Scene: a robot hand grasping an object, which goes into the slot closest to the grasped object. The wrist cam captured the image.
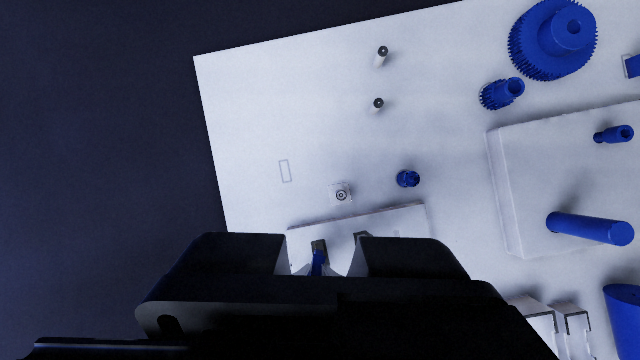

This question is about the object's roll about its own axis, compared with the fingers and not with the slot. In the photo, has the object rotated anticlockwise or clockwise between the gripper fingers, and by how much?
It has rotated 12.4° clockwise between the fingers.

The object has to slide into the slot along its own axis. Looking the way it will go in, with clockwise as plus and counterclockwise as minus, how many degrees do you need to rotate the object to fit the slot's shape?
-25.3°

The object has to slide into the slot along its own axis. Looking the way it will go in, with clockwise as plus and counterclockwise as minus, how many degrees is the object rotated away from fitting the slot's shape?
+25.3°

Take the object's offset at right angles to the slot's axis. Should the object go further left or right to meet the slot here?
right

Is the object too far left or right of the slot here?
left

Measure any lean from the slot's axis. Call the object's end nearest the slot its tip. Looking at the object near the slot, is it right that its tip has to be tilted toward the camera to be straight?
No

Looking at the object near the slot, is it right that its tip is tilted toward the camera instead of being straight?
Yes

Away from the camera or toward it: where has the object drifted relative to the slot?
Away from it
